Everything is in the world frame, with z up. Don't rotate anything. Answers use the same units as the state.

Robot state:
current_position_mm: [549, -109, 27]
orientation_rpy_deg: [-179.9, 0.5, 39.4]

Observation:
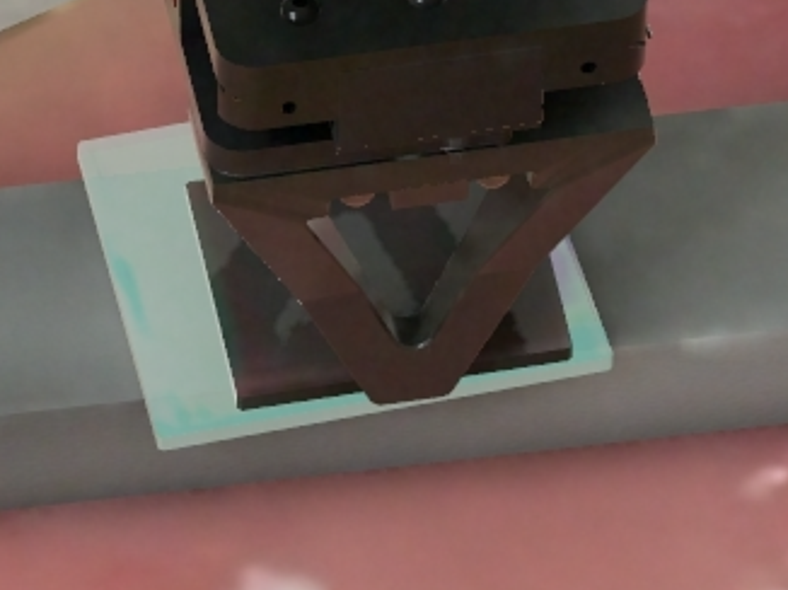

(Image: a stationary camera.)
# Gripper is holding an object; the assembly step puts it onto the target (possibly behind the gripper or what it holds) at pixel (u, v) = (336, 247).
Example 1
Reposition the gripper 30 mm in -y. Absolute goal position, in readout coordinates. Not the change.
[549, -139, 27]
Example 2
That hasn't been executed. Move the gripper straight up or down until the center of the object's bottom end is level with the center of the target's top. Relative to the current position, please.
[0, 0, -2]
